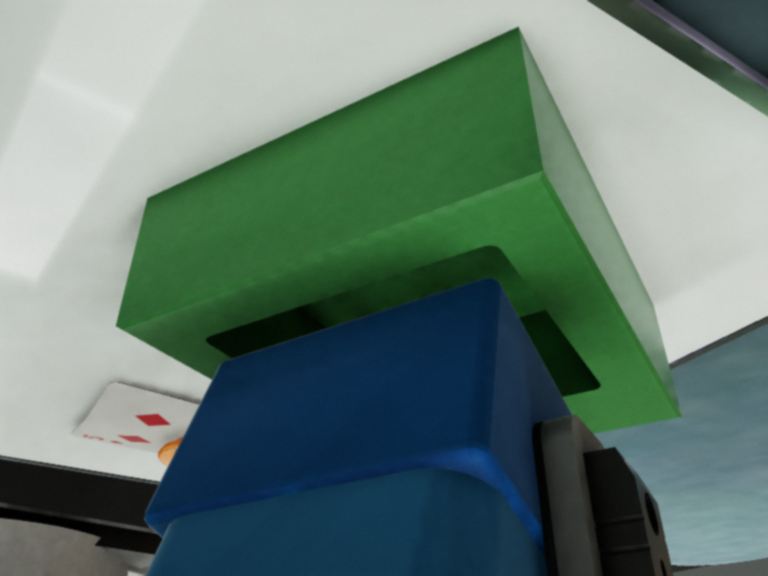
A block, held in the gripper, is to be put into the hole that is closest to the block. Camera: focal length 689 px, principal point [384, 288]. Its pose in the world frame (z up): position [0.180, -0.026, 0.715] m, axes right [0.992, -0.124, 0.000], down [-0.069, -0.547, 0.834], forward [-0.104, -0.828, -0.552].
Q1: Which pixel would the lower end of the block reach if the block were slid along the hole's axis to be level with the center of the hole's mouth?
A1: [417, 362]
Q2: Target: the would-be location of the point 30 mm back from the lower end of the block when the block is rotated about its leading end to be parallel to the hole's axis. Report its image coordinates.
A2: [423, 574]
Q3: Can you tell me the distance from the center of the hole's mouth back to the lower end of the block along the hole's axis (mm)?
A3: 15 mm
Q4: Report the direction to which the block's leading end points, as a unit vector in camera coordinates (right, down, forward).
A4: [0.17, -0.62, 0.77]
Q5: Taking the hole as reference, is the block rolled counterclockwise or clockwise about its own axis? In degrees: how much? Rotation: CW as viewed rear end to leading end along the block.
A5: Counterclockwise, 1°
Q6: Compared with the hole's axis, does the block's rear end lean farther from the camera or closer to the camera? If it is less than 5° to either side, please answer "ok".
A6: Closer
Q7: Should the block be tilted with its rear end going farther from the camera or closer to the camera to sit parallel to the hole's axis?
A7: Farther
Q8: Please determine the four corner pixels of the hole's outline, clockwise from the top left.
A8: [200, 339], [495, 242], [603, 388], [366, 439]
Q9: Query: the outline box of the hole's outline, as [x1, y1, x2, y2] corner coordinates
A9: [200, 242, 603, 439]
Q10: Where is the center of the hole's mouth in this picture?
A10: [415, 365]
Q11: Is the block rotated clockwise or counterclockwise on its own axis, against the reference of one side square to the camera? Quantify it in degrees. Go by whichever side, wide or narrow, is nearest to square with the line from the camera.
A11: Counterclockwise, 34°
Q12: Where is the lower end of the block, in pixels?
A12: [418, 424]
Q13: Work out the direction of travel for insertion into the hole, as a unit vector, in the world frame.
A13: [0.00, 0.00, -1.00]
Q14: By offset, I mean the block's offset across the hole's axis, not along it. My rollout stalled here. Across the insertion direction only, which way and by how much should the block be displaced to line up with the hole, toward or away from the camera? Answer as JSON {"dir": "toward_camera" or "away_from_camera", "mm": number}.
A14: {"dir": "away_from_camera", "mm": 1}
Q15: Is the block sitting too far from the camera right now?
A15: No
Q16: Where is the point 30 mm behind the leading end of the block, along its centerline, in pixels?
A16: [396, 552]
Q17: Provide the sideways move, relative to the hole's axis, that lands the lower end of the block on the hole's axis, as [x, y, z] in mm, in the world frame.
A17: [-0.5, -1.2, 0.0]
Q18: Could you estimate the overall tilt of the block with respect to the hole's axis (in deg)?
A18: 20°
